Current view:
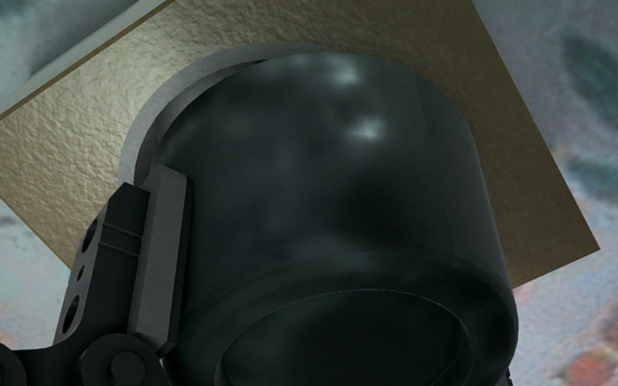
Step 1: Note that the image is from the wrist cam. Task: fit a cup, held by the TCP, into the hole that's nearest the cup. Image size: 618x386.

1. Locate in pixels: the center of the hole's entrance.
[284, 204]

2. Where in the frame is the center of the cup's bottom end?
[315, 197]

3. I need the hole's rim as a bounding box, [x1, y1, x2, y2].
[133, 59, 436, 320]

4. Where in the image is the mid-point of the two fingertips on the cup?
[315, 259]

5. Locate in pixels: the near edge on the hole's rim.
[293, 59]

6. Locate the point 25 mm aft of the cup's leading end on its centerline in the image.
[328, 275]

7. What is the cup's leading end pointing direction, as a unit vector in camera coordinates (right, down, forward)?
[-0.10, -0.65, 0.75]

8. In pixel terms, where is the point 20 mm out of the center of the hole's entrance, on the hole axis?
[279, 247]

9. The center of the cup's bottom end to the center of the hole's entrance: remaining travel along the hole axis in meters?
0.0134 m

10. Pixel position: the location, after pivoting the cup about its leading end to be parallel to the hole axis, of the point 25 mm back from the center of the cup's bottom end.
[313, 258]

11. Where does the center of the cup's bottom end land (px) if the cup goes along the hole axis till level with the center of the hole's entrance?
[316, 171]

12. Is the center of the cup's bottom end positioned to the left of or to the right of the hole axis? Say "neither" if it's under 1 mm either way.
right

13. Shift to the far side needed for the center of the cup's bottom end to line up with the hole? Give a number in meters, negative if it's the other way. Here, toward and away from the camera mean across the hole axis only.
+0.0103

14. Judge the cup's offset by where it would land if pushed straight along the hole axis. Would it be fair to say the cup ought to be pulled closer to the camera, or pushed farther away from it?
pushed

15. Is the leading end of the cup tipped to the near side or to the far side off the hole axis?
near side

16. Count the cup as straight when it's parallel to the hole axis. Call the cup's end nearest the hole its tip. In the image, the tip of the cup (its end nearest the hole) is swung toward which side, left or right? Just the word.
left

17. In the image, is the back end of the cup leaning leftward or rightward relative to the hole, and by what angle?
Rightward, 8°

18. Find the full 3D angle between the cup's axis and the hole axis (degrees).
13
